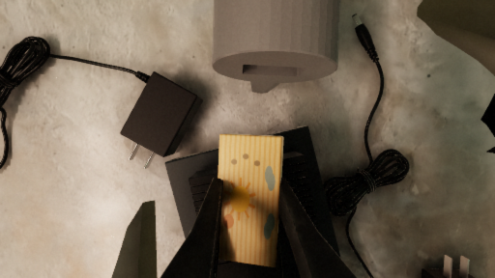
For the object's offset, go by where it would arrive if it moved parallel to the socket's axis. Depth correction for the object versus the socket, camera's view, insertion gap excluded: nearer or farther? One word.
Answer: farther
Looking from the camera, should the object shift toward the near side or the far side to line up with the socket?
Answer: Far side
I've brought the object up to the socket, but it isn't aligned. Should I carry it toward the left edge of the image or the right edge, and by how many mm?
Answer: The right edge, 8.3 mm
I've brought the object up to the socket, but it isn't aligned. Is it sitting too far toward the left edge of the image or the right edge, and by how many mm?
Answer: The left edge, 8.3 mm
